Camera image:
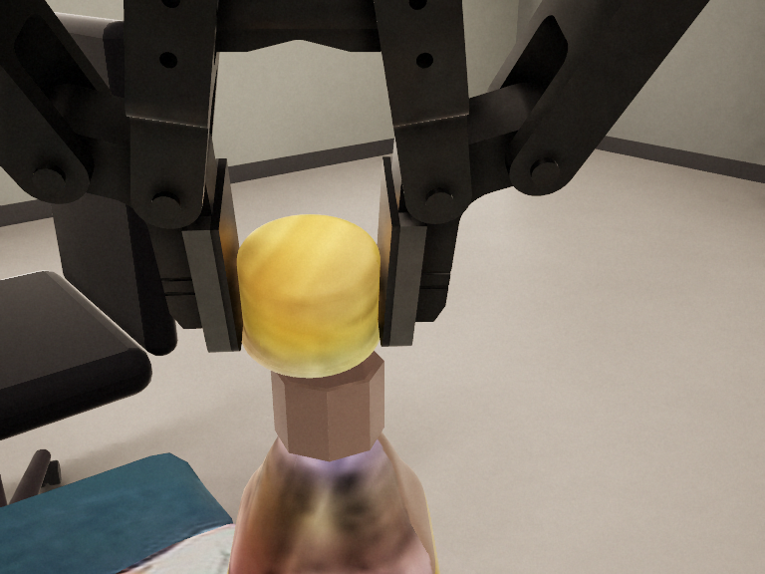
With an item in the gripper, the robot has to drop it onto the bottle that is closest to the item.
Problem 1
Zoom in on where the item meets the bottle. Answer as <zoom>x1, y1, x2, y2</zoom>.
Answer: <zoom>180, 180, 410, 410</zoom>
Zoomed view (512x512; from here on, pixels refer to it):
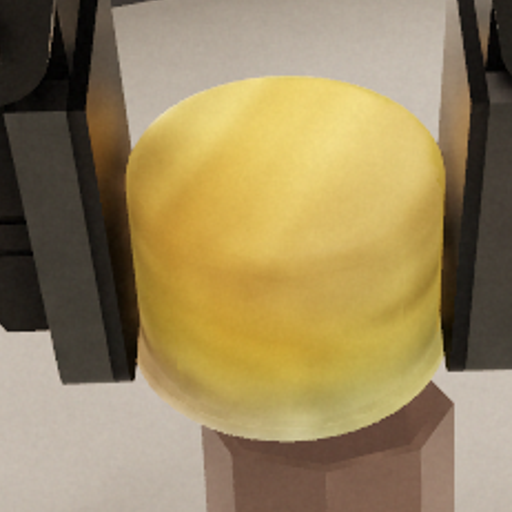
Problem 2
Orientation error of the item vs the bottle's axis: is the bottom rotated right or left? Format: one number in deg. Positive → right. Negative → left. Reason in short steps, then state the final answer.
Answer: Bottom at (291, 329)
20 mm back along its center line: (285, 174)
If it were straight, that would be at (284, 147)
The difference has a component of 1.1 px right
At about 10.25 px/mm, that's 1.1 / 10.25 = 0.1 mm
Its back end leans asin(0.1 / 20) = 0° that way
=> 0
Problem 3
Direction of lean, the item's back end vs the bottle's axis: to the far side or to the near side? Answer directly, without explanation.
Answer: near side
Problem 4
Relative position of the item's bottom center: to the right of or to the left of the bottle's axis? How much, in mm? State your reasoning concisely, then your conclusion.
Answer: Bottom at (291, 329), bottle at (328, 406)
Gap along the axis ≈ 9.2 mm
Pushed straight on, it lands at (294, 407)
Its miss has a component of 33.3 px left
Scale that way ≈ 9.45 px/mm
Offset = 33.3 / 9.45 = 3.5 mm
=> left, 3.5 mm
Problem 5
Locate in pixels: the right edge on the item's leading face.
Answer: (447, 323)
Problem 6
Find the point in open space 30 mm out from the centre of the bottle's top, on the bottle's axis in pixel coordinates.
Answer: (319, 139)
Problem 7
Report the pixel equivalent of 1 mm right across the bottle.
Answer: 9.4
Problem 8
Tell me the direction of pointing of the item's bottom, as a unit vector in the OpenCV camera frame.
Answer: [-0.03, 0.78, 0.63]
